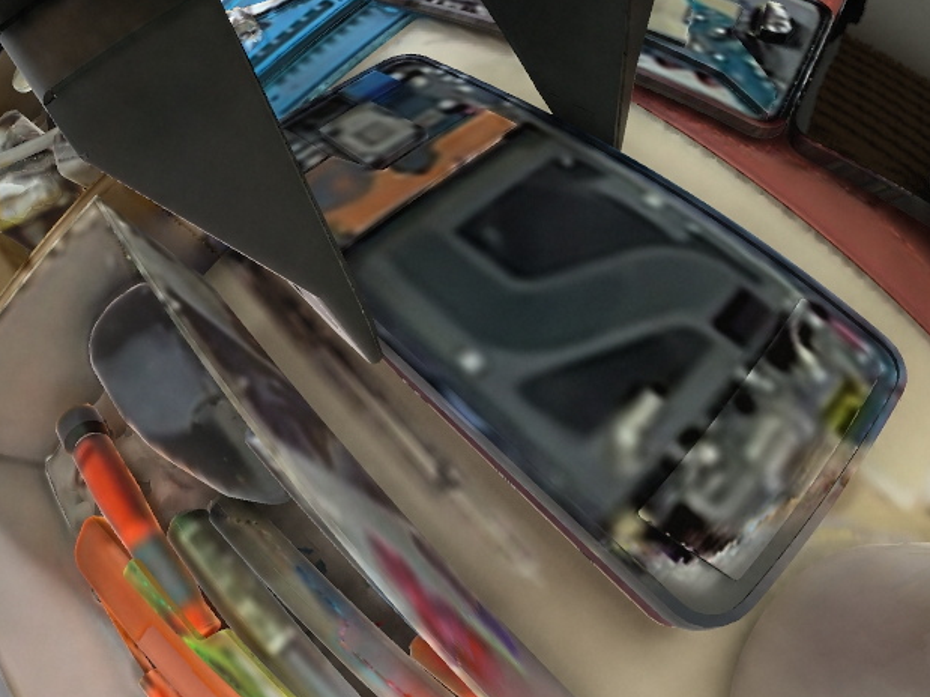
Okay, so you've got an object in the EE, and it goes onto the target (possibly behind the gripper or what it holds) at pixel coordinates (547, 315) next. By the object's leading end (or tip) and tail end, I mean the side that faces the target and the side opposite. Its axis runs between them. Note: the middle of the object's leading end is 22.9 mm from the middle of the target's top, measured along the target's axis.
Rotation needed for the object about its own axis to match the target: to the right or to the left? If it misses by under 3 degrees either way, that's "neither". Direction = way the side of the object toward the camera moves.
neither
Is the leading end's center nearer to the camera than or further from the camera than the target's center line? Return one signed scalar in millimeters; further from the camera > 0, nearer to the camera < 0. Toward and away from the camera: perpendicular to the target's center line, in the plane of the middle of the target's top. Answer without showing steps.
4.1
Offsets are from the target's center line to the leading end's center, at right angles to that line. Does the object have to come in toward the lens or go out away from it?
in
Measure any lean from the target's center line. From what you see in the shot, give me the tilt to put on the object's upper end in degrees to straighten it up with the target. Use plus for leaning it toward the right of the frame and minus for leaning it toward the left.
-8.4°
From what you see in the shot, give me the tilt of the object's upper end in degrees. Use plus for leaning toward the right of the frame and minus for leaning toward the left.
8.4°
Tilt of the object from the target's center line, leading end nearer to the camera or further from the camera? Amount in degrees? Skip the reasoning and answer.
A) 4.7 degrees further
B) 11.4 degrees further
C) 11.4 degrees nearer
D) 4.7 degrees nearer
C
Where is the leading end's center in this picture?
(522, 260)
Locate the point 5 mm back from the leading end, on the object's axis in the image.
(522, 244)
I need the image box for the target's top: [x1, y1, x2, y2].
[286, 107, 856, 618]
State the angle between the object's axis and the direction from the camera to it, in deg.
40.2 degrees
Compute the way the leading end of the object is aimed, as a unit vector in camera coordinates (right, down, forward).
[0.15, 0.50, 0.85]
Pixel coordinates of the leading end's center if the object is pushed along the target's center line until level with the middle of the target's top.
(531, 302)
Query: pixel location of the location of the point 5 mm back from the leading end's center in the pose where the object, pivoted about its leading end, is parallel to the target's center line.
(520, 249)
